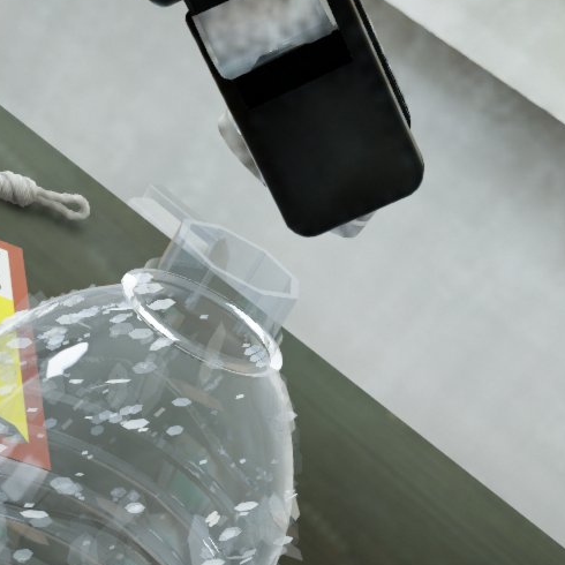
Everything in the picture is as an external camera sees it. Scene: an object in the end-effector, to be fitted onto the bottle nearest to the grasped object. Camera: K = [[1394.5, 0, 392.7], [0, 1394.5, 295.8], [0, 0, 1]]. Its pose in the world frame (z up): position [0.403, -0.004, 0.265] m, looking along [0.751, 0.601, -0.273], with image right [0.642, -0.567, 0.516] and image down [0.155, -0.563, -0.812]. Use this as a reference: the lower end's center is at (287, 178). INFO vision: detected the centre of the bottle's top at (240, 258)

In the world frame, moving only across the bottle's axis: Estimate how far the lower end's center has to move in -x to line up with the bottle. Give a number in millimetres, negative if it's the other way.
0
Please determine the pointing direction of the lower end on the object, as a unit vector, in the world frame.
[-0.12, 0.10, -0.99]
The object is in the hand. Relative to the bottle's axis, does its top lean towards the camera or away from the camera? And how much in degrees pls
1 deg away
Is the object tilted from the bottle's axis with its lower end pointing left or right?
left
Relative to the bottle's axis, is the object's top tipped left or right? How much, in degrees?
9 deg right
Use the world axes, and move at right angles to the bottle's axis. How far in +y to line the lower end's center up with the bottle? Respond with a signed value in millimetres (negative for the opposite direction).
0
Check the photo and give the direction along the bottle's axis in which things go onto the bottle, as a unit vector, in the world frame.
[0.00, 0.00, -1.00]
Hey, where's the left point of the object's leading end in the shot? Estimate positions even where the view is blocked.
(217, 120)
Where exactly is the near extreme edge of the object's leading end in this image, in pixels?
(277, 197)
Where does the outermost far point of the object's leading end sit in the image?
(297, 161)
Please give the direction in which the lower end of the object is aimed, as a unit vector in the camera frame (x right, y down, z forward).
[-0.65, 0.73, 0.24]
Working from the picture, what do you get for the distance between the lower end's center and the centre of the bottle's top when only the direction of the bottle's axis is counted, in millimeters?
16
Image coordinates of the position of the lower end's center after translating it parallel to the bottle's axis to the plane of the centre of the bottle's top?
(240, 258)
